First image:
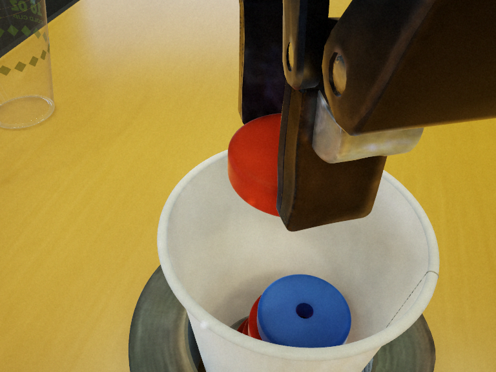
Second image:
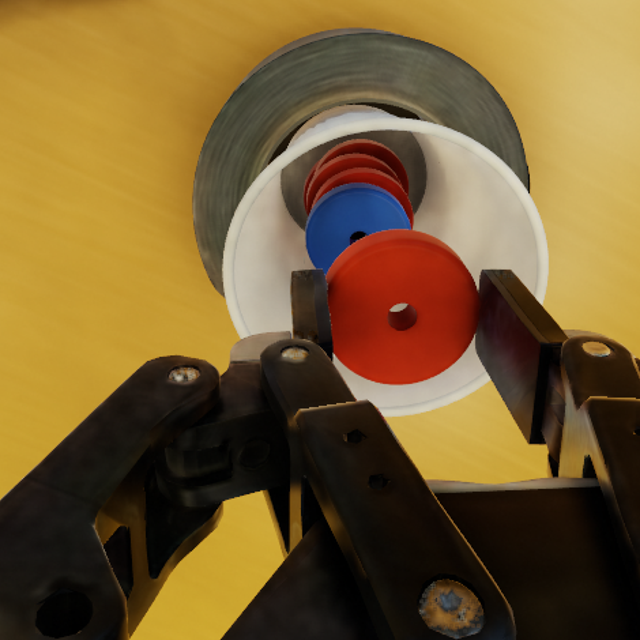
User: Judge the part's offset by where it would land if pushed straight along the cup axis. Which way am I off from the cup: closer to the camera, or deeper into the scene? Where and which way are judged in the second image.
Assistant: Closer to the camera.

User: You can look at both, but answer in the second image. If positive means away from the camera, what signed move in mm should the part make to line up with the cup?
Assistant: +4.6 mm

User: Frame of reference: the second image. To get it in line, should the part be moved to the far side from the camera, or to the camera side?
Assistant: To the far side from the camera, 4.6 mm.
